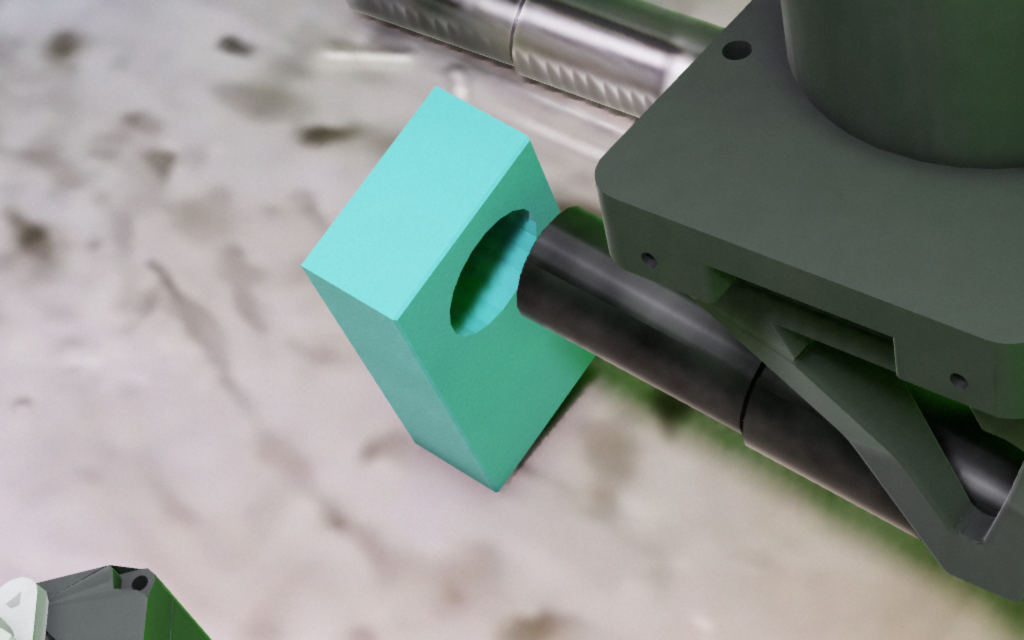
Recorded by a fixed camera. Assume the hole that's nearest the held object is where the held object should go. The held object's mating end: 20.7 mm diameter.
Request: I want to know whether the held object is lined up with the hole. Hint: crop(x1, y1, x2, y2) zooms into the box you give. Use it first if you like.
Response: crop(410, 0, 1000, 590)
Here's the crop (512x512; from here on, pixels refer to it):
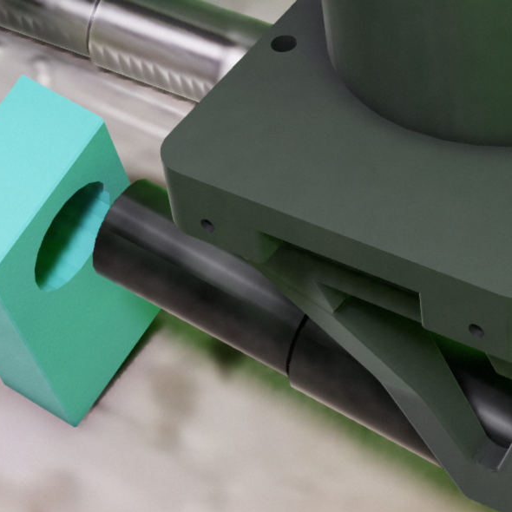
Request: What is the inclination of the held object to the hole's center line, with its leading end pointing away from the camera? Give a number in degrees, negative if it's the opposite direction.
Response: 0
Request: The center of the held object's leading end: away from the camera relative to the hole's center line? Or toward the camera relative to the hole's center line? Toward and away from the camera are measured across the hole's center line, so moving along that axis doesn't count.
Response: Toward
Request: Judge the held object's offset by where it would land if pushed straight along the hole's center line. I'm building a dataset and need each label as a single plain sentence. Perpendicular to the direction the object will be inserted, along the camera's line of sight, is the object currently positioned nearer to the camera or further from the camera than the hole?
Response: It is positioned nearer to the camera.
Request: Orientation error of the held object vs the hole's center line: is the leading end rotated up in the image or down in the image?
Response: Down
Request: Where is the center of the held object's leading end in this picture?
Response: (120, 225)
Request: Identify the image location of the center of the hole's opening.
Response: (72, 236)
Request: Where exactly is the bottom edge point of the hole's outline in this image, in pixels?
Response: (42, 290)
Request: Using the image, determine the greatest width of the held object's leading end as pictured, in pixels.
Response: 106
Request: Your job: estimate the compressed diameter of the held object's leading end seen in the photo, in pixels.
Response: 41
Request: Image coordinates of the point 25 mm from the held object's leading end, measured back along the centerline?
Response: (227, 282)
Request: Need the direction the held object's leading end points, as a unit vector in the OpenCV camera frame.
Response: [-0.81, -0.44, 0.39]
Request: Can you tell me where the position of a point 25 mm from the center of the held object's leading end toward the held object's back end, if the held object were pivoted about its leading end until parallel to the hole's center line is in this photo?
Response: (226, 285)
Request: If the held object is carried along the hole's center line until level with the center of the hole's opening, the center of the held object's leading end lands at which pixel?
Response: (84, 205)
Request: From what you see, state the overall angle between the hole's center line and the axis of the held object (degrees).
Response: 2
